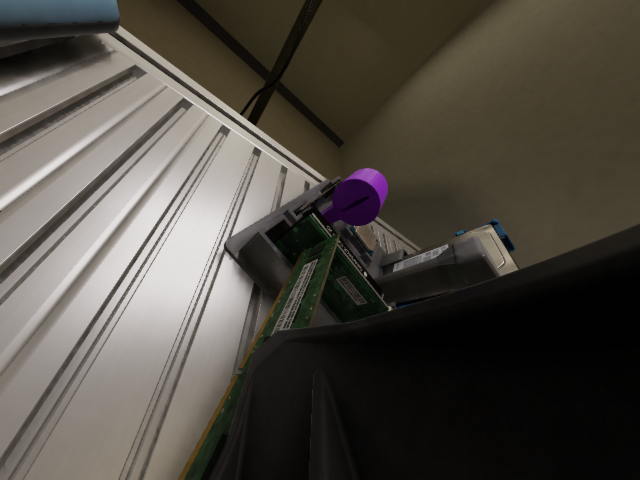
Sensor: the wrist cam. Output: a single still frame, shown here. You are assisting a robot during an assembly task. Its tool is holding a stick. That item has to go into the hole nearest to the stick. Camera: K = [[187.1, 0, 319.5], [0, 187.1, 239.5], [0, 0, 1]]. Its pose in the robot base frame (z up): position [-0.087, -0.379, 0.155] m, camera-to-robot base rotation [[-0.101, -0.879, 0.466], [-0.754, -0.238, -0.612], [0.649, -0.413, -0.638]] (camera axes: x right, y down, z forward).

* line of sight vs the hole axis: 26°
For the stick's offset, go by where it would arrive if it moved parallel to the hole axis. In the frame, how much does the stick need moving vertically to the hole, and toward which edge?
7.1 mm, toward the bottom edge
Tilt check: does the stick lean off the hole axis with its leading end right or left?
left
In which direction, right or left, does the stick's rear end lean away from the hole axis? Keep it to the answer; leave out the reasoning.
right
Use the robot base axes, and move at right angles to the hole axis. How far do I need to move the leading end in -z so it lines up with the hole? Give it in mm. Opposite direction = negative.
6.8
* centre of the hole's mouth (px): (354, 204)
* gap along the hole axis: 89.5 mm
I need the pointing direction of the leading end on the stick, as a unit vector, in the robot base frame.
[0.83, -0.55, -0.12]
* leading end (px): (319, 244)
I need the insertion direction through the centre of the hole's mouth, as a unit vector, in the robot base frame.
[0.75, -0.66, 0.00]
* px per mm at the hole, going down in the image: 0.9
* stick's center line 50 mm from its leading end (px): (289, 312)
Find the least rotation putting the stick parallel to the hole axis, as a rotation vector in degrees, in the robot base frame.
[-4, -5, -8]
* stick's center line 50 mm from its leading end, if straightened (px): (270, 304)
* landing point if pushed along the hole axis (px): (358, 197)
